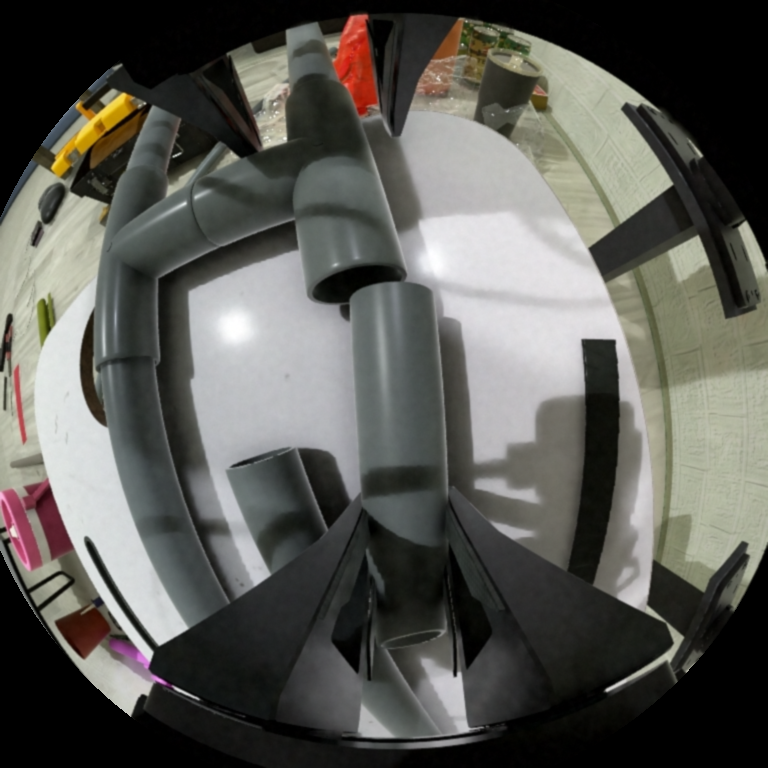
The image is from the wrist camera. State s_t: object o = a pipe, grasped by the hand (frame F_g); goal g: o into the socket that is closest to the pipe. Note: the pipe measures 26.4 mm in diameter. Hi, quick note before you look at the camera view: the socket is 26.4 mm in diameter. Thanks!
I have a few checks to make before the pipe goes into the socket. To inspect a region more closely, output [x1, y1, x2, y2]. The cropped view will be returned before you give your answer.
[200, 210, 600, 610]
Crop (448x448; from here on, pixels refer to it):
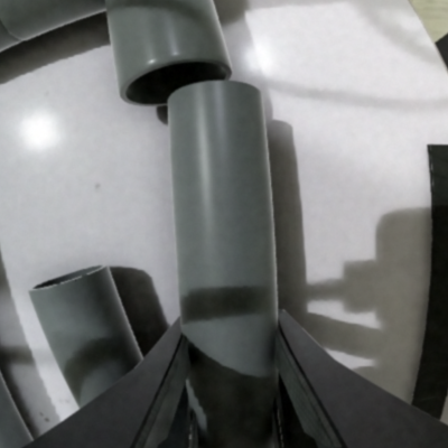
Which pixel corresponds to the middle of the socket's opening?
[176, 84]
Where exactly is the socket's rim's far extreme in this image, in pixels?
[182, 99]
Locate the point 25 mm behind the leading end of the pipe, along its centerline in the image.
[221, 187]
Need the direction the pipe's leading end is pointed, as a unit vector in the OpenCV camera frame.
[-0.06, -1.00, 0.07]
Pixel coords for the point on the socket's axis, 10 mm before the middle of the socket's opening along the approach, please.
[183, 118]
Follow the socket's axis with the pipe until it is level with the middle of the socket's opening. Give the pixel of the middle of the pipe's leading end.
[210, 80]
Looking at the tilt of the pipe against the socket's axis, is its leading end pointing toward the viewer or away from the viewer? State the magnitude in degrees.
away, 3 degrees
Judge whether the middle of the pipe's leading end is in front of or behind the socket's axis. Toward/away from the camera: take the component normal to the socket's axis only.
behind
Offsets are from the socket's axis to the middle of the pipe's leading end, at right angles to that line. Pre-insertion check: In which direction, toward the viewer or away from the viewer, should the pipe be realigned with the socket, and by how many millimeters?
Toward the viewer, 2.4 mm
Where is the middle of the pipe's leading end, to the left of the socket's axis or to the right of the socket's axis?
right
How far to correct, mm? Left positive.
9.6 mm
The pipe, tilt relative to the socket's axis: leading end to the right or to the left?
right
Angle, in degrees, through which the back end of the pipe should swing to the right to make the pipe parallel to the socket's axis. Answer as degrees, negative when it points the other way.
9
